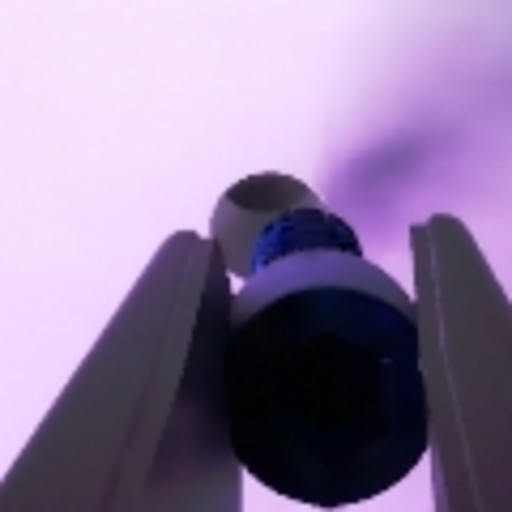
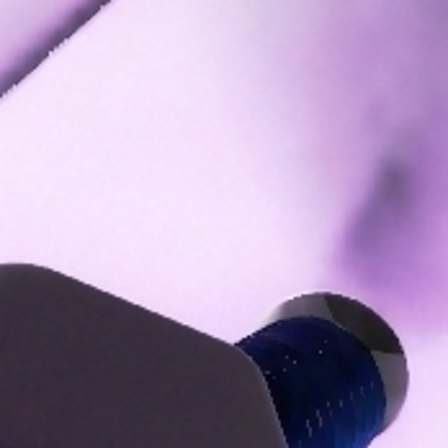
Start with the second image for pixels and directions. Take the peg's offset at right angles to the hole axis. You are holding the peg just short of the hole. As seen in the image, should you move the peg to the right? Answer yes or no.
No

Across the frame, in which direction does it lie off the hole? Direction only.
right

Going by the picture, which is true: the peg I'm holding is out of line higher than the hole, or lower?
higher

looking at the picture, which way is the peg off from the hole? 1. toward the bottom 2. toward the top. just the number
2

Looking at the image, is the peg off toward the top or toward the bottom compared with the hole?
It's off toward the top of the image.

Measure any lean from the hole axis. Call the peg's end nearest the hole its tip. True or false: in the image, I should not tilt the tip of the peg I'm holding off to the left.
False

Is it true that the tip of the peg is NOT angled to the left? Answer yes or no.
yes

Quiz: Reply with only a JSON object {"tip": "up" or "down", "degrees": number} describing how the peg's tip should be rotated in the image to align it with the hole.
{"tip": "up", "degrees": 6.7}

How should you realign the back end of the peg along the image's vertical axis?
Tilt it down
